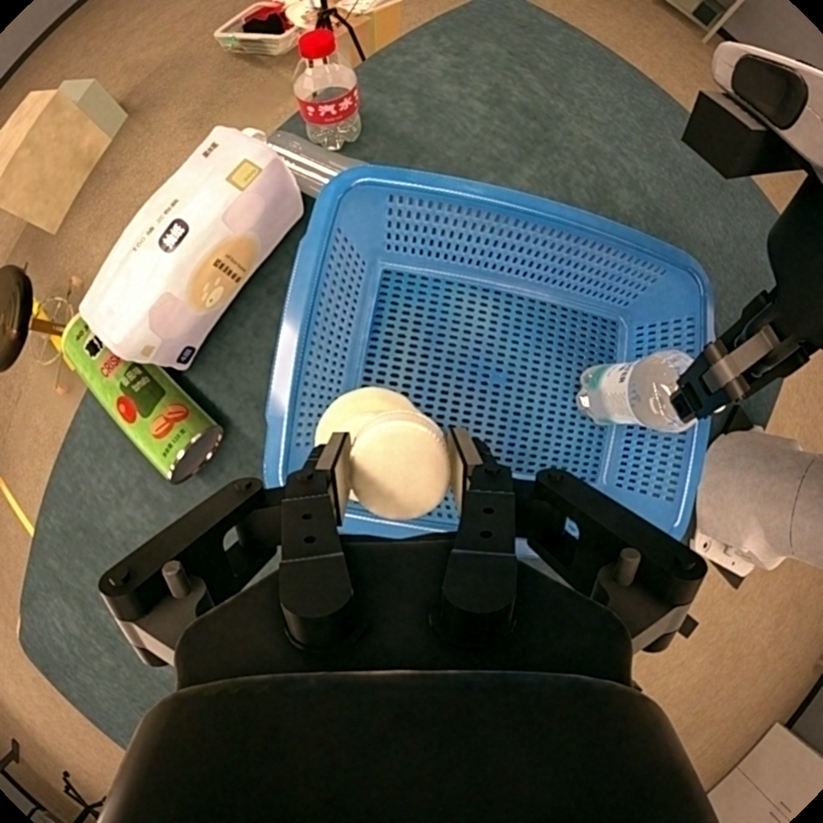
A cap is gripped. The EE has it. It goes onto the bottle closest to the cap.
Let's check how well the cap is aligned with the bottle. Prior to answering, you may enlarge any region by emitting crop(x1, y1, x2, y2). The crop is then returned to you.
crop(300, 360, 530, 590)
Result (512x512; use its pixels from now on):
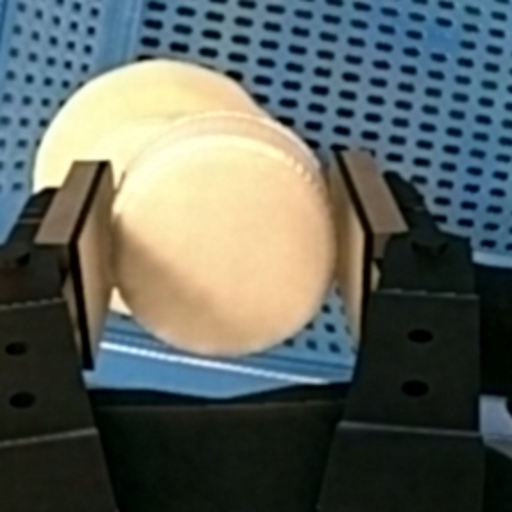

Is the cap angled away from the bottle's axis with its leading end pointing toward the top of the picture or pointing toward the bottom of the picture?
Up

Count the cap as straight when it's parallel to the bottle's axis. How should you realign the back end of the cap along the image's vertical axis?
Tilt it up
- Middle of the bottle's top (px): [154, 208]
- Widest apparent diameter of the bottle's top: 167 px
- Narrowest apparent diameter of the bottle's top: 161 px
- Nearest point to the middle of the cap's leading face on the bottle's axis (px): [146, 222]

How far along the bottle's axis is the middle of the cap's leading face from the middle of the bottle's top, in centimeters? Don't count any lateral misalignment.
Can't tell exactly from nearly end-on: probably 1.4 to 3.3 cm. A side view would settle it.
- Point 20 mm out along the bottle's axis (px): [146, 221]

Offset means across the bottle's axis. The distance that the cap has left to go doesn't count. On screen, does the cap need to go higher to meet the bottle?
No
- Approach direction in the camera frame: [-0.04, -0.02, 1.00]
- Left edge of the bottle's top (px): [71, 208]
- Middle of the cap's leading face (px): [223, 214]
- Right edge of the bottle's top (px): [237, 208]
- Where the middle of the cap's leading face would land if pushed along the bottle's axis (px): [221, 201]
